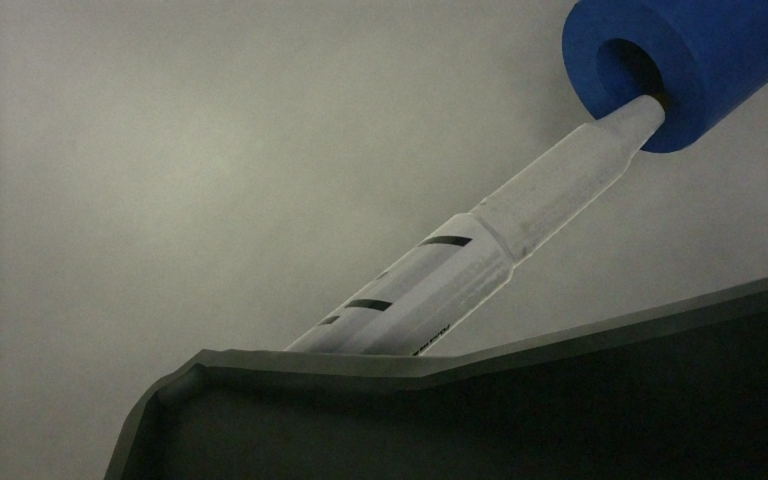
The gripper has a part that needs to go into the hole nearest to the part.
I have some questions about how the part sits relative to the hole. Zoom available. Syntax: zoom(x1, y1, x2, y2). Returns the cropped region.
zoom(388, 0, 768, 380)
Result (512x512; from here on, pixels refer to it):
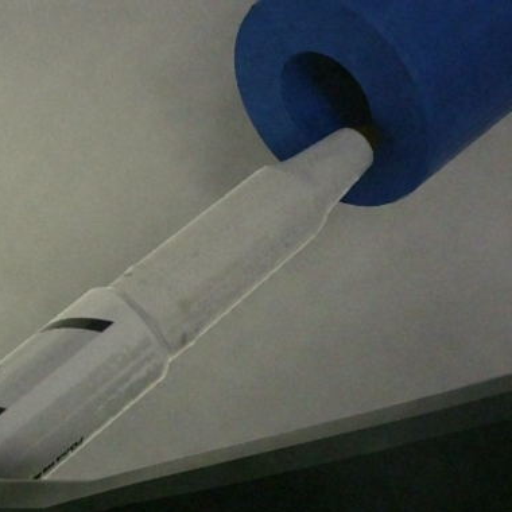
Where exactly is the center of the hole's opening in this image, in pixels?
(324, 103)
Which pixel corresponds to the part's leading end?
(373, 132)
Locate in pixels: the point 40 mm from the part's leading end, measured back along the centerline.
(58, 389)
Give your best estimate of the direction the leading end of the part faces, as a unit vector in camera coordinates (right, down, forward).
[0.76, -0.60, 0.23]
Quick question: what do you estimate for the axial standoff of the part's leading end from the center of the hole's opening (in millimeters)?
0.1 mm
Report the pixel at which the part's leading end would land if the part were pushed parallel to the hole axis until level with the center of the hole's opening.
(374, 131)
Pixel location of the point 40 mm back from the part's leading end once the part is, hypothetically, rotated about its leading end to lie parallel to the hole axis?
(61, 372)
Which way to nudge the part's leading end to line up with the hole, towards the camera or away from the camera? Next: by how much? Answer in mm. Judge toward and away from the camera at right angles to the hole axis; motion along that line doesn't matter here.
away, 3.2 mm
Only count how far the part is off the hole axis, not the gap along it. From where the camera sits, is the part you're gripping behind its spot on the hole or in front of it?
In front
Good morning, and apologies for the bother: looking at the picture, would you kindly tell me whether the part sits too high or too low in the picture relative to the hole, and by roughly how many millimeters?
Too low, by 5.1 mm
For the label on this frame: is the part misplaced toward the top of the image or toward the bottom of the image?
Bottom
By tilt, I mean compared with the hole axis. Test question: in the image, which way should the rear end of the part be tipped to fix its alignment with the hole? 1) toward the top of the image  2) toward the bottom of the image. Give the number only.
1
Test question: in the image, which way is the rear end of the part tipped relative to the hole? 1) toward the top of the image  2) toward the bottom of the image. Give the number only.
2
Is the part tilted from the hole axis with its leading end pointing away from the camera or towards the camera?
towards
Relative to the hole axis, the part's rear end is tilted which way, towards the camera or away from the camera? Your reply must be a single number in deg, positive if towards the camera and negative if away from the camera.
-5.5
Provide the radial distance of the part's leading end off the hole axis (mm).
6.0 mm
